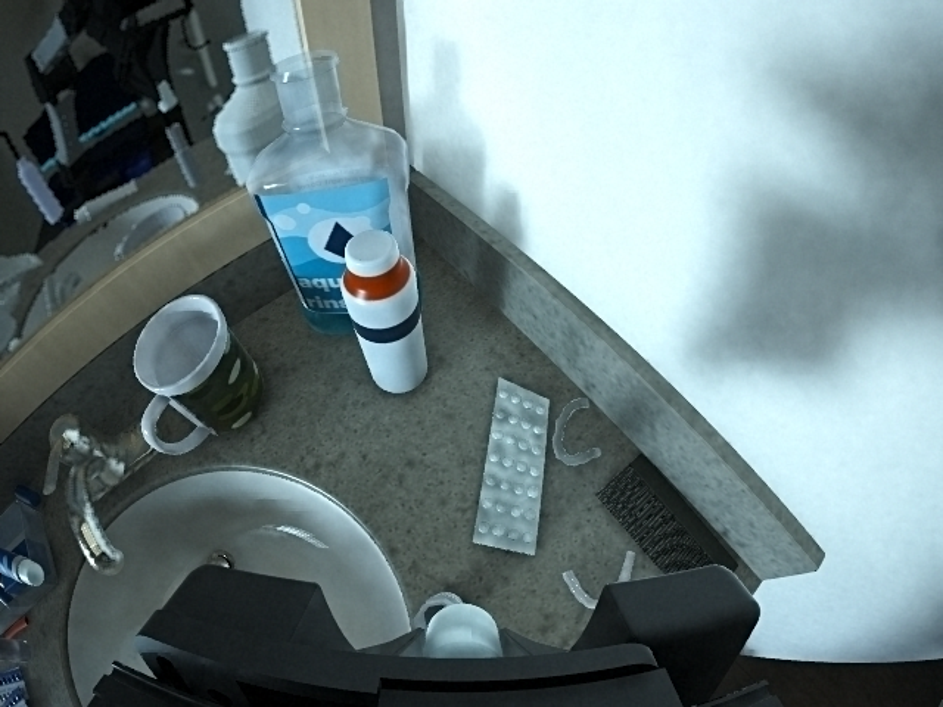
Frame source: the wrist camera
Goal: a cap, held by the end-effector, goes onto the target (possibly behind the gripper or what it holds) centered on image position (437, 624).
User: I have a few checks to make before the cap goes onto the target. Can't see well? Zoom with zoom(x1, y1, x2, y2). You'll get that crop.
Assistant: zoom(360, 517, 550, 707)
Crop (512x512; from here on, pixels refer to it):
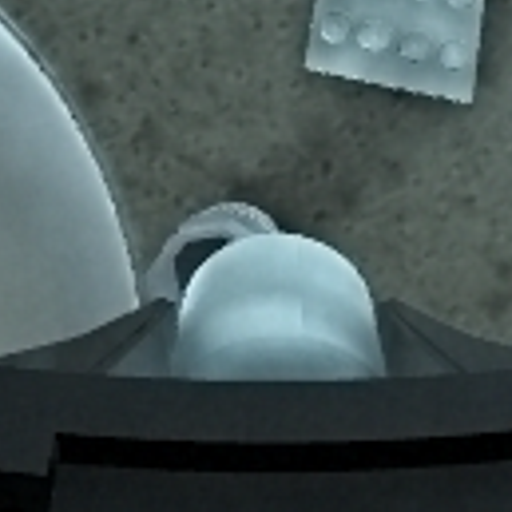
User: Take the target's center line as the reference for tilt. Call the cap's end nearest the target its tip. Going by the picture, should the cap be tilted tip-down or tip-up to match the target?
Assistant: tip-down
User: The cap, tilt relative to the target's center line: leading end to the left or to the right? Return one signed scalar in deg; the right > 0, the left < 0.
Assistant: 0
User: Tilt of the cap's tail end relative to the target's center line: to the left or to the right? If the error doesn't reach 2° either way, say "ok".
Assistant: ok
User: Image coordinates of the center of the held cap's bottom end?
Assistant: (276, 311)
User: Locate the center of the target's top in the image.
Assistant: (209, 288)
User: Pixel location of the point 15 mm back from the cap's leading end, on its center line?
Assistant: (277, 346)
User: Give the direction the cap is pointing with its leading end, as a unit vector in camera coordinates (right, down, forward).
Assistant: [-0.02, 0.29, 0.96]
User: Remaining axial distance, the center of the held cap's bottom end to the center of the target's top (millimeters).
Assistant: Hard to tell when looking along the axis: roughly 24 to 47 mm. A look from the side would help.
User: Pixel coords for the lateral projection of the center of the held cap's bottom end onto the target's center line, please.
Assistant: (198, 307)
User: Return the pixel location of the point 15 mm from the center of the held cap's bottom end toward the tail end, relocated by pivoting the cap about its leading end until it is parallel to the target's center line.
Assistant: (276, 323)
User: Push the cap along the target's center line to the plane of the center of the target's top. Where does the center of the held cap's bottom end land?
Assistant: (277, 292)
